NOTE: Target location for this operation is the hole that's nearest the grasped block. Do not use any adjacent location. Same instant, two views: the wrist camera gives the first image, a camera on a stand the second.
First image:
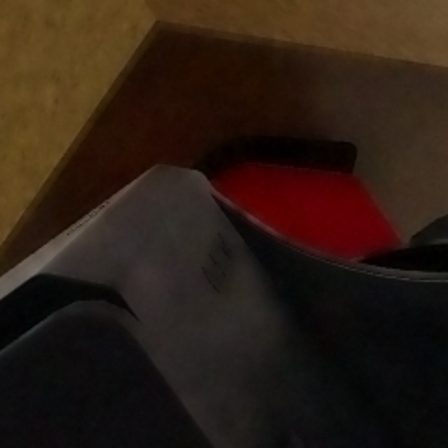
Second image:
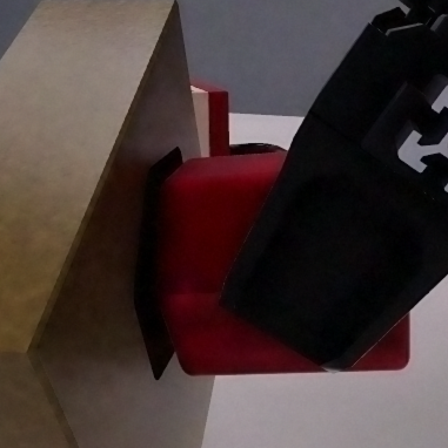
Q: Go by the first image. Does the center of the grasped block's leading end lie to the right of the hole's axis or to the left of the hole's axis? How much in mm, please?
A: 0 mm
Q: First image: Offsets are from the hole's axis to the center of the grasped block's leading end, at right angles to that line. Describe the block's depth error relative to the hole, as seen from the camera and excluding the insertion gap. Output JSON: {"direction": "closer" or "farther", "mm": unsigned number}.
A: {"direction": "farther", "mm": 1}
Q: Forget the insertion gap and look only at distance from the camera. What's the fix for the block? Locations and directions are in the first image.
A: Move it toward the camera.
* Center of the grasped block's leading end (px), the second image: (182, 264)
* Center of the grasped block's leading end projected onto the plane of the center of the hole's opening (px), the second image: (168, 264)
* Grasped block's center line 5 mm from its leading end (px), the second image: (207, 263)
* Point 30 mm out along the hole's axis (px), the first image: (326, 413)
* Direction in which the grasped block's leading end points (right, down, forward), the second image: [-0.99, 0.05, 0.13]
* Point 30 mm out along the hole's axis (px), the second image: (321, 266)
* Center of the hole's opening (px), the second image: (168, 260)
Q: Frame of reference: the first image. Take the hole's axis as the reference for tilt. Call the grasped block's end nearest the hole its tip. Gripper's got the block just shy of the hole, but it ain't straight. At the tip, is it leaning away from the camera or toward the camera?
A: Away
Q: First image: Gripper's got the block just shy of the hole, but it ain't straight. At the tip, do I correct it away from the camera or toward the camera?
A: Toward
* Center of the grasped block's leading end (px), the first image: (232, 254)
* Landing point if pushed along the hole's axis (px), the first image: (223, 238)
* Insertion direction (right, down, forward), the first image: [-0.42, -0.69, 0.59]
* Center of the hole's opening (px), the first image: (225, 234)
